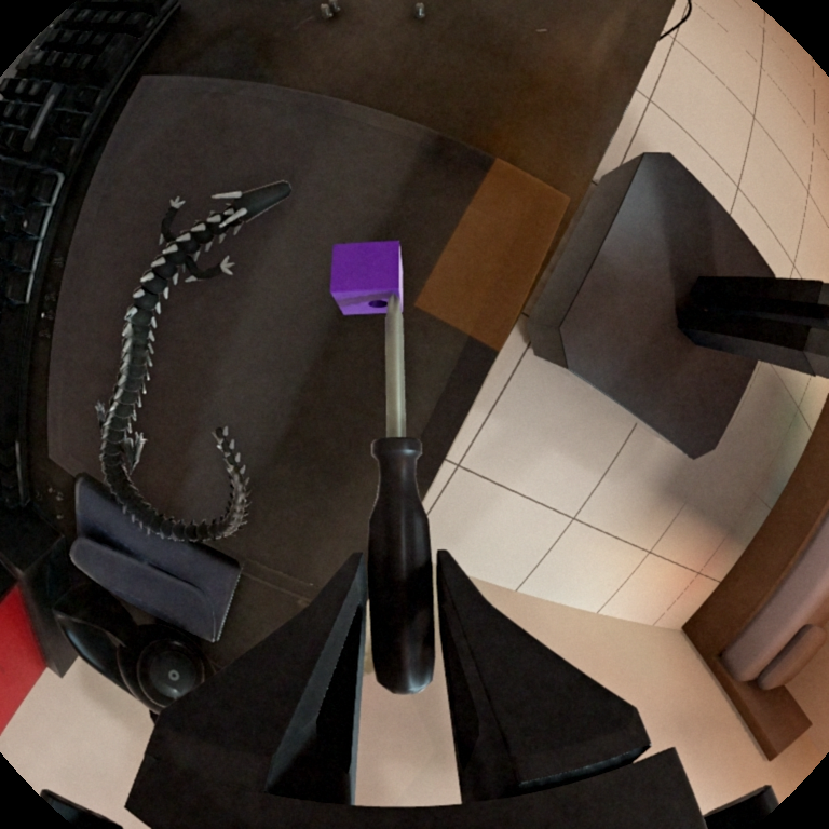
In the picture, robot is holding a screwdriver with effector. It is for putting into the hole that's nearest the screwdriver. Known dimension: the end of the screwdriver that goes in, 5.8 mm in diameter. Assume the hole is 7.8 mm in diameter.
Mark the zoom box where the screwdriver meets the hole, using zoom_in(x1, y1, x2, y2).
zoom_in(320, 250, 450, 380)
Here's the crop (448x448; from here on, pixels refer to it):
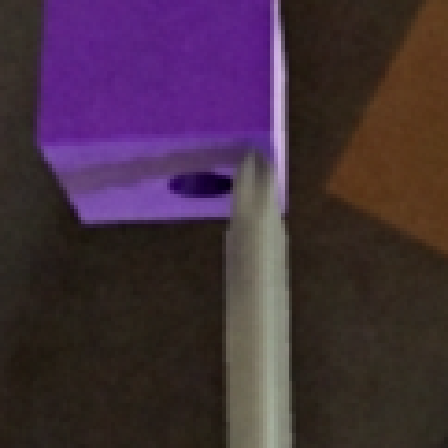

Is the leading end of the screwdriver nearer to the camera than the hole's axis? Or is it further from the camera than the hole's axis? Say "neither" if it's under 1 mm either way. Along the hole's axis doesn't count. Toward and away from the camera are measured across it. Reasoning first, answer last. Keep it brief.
Leading end at (255, 151), hole at (202, 185)
Gap along the axis ≈ 0.2 mm
Pushed straight in, it lands at (255, 149)
Its miss has a component of 35.9 px nearer to the camera
Scale that way ≈ 3.54 px/mm
Offset = 35.9 / 3.54 = 10.1 mm
Answer: Nearer

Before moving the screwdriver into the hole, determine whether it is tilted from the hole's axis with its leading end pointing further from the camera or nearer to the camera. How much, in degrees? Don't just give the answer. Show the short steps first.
If it were straight, the screwdriver would be seen about 67° from end-on
It's seen about 56° from end-on
Its tail end leans 67 - 56 = 11° nearer to the camera, so its leading end points further from the camera
Answer: 11 degrees further
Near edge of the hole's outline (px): (201, 172)
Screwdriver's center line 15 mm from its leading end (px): (256, 280)
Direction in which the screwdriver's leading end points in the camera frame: [-0.03, -0.97, 0.26]
